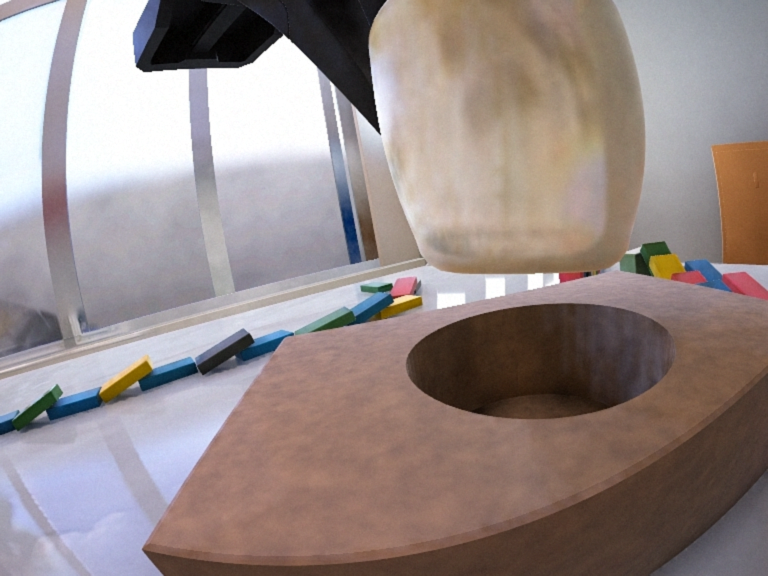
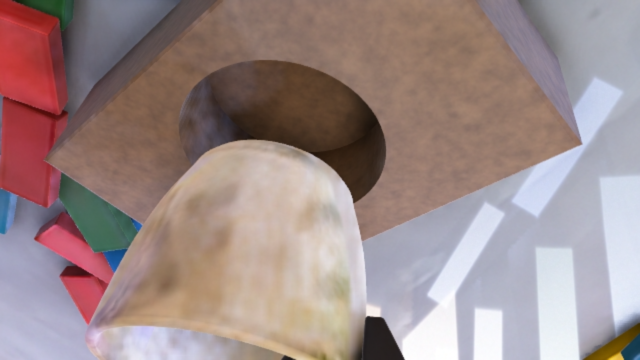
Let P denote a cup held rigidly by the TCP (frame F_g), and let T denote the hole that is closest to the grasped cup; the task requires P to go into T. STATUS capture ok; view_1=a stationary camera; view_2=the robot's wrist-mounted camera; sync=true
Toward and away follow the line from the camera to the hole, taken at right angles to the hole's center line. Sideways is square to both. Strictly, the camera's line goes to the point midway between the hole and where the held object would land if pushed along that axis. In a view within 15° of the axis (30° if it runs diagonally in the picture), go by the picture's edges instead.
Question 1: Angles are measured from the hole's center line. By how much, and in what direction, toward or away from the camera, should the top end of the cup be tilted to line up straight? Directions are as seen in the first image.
8° toward the camera
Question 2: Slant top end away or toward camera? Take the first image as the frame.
toward
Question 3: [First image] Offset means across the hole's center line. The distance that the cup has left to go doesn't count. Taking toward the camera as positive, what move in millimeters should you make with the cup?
-2 mm
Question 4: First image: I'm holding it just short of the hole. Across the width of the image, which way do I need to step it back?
To the right.
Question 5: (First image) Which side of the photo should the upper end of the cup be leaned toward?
The left.
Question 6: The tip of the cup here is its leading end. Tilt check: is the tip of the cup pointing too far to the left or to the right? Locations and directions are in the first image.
left
